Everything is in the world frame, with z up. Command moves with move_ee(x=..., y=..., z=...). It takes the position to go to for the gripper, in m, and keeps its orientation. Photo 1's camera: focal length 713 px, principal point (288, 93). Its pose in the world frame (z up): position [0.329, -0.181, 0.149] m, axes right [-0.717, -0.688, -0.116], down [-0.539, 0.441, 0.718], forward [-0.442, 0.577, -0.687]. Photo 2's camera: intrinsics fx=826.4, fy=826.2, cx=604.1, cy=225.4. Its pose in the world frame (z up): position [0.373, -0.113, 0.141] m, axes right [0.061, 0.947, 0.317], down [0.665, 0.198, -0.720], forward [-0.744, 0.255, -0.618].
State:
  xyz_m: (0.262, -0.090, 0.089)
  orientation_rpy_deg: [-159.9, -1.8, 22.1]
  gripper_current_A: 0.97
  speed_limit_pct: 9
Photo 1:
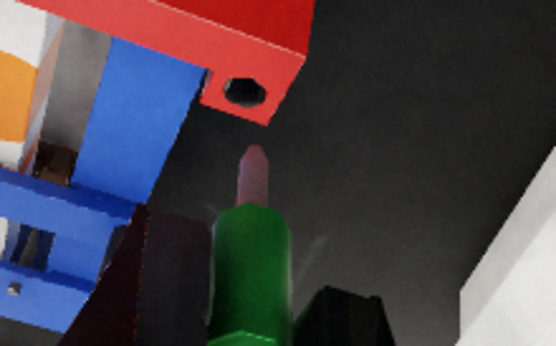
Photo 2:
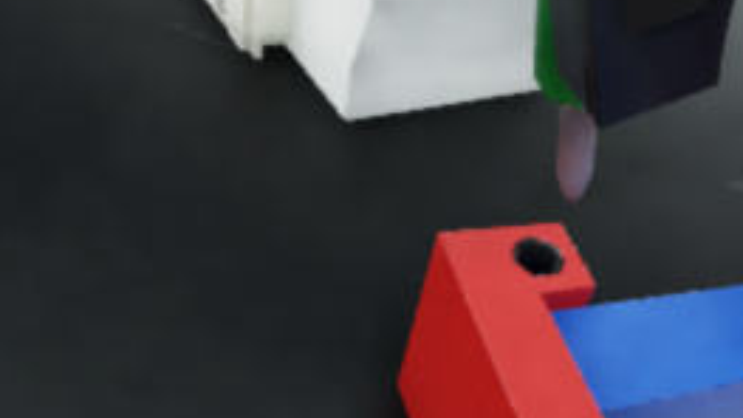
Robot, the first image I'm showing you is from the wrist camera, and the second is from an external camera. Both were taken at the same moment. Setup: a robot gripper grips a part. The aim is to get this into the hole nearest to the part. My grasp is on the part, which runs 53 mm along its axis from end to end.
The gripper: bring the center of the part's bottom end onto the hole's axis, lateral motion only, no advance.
move_ee(x=0.270, y=-0.094, z=0.089)
